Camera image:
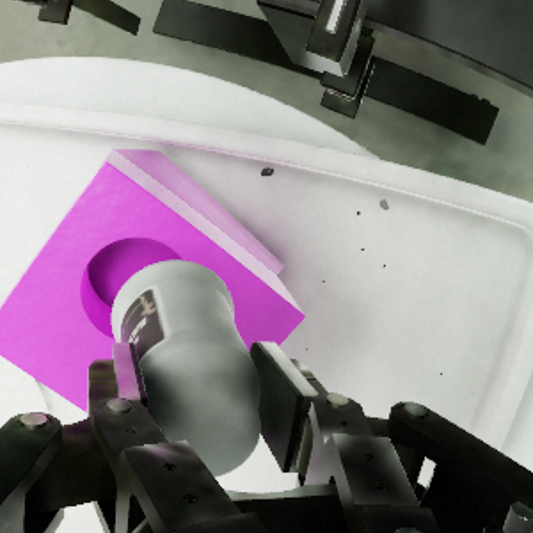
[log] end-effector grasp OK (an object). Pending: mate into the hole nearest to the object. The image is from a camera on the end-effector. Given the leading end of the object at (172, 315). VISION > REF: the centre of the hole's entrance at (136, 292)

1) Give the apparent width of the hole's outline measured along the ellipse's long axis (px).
113 px

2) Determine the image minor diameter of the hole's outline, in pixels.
106 px

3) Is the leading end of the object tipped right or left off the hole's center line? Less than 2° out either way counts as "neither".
left

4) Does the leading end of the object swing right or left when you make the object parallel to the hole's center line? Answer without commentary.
right

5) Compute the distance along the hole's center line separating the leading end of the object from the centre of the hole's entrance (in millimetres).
34.7 mm

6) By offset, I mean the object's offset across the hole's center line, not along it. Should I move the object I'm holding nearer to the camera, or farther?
I should move it farther.

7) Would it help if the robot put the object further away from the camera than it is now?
Yes

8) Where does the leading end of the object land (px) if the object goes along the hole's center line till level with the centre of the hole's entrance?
(168, 285)

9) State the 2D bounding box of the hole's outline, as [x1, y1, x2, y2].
[80, 237, 192, 343]

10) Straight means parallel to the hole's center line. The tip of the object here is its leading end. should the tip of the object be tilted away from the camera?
yes

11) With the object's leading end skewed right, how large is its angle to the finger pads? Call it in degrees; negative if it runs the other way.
0

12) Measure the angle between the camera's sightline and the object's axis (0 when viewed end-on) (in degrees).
29°

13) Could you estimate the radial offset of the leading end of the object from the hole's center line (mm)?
13.3 mm
